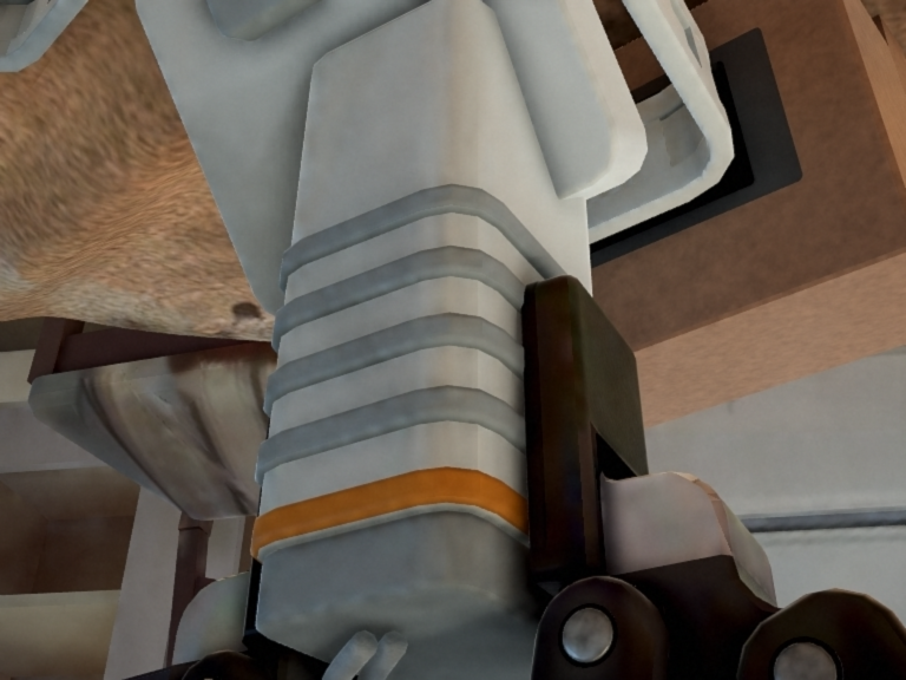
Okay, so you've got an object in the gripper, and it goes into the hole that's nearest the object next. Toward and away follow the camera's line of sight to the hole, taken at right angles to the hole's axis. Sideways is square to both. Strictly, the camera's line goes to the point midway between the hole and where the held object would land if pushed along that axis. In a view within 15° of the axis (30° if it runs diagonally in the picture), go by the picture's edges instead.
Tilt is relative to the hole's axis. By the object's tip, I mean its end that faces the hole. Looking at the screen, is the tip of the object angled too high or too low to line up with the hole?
Too low
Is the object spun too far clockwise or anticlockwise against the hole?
anticlockwise
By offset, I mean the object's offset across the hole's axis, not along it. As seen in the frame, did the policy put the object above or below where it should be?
Below
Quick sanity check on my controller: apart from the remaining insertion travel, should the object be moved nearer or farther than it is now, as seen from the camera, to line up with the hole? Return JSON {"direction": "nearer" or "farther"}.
{"direction": "farther"}
